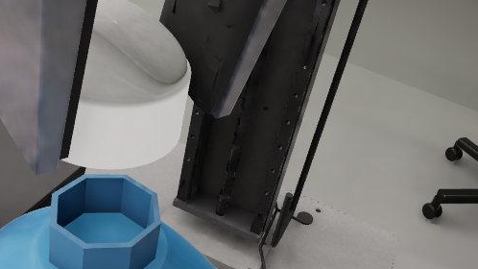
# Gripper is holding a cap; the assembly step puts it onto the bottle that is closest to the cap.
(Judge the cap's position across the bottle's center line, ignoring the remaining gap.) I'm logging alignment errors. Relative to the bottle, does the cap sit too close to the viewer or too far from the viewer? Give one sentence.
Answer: It sits too far from the viewer.
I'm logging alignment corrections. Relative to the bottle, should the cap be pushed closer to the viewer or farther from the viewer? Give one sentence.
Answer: It should be pushed closer to the viewer.
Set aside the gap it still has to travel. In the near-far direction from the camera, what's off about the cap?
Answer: It's too far from the camera.
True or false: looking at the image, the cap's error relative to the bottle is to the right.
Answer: False
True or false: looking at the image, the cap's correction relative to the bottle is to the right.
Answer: True
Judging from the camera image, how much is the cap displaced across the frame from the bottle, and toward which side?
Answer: 1.2 mm toward the left
